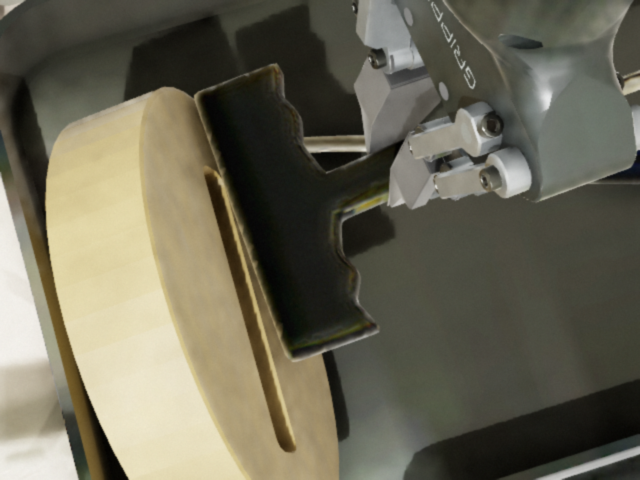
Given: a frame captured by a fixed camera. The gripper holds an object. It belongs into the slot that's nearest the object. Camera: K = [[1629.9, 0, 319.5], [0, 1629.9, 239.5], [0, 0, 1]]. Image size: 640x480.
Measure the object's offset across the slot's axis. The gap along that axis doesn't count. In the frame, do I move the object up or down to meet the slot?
down
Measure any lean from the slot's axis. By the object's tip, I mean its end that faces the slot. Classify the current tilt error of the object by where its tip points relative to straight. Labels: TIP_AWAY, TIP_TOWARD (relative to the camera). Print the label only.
TIP_TOWARD
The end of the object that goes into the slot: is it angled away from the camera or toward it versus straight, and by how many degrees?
Toward the camera, 9°
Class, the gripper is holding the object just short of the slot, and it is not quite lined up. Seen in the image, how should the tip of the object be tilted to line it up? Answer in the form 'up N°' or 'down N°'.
up 2°
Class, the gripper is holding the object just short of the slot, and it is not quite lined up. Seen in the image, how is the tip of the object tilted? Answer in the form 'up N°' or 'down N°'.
down 2°
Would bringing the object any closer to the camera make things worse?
No
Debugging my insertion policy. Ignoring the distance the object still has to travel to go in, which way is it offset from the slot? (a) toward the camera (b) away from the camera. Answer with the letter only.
b
